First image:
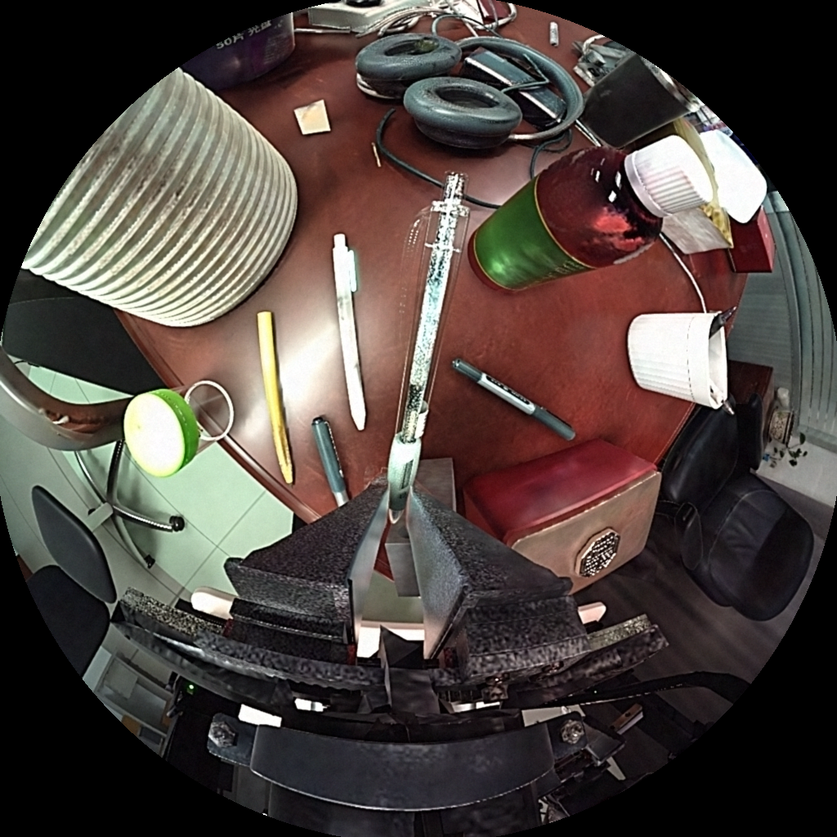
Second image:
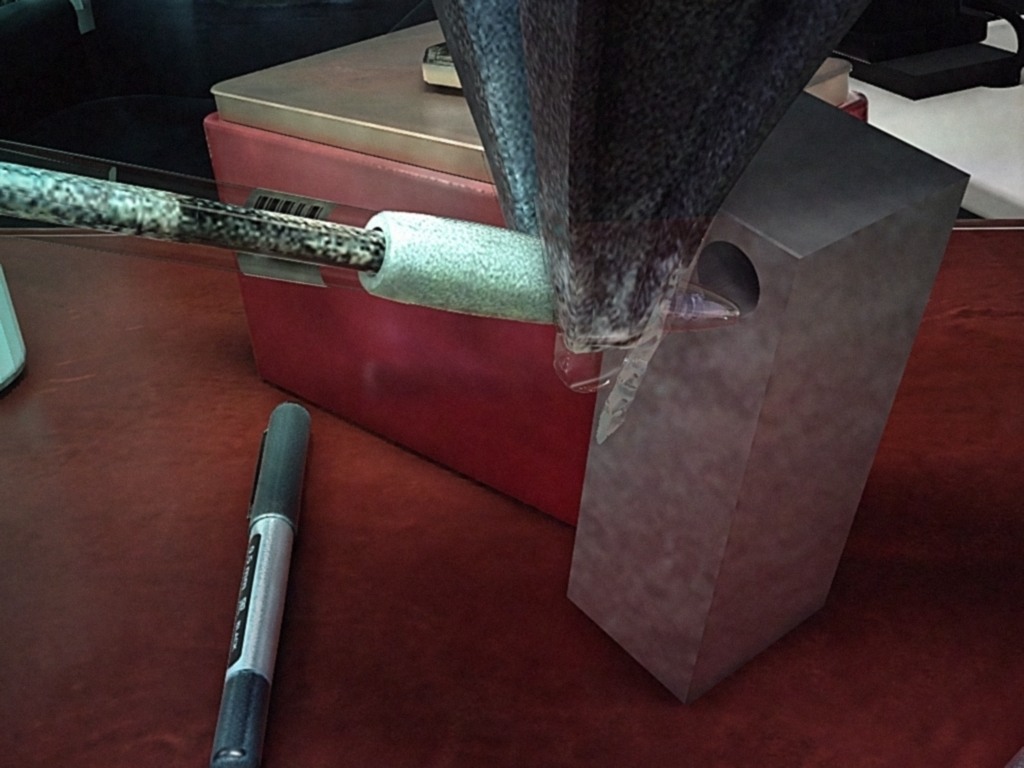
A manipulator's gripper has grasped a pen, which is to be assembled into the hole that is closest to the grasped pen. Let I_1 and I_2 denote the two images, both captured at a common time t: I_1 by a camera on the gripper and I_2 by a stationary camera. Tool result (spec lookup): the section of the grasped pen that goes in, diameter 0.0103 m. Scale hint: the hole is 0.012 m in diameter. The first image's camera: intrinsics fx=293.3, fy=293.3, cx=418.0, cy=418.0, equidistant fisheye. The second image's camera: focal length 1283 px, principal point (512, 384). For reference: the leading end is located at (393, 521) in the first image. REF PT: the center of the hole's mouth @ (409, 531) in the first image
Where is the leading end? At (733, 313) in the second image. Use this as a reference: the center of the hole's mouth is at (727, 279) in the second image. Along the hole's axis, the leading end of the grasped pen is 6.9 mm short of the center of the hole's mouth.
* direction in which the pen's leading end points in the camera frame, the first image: [-0.16, 0.78, 0.60]
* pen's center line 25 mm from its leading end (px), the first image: (398, 491)
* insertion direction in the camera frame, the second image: [0.76, -0.37, 0.54]
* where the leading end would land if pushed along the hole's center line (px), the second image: (766, 297)
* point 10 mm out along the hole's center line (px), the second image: (680, 302)
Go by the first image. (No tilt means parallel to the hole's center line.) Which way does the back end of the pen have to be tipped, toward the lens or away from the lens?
Away from the lens
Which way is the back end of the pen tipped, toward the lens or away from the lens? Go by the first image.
Toward the lens
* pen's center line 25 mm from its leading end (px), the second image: (588, 289)
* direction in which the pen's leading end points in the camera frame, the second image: [0.84, 0.10, 0.53]
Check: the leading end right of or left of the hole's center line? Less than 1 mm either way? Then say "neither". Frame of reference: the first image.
left
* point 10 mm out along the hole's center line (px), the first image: (406, 515)
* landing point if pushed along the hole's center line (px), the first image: (395, 532)
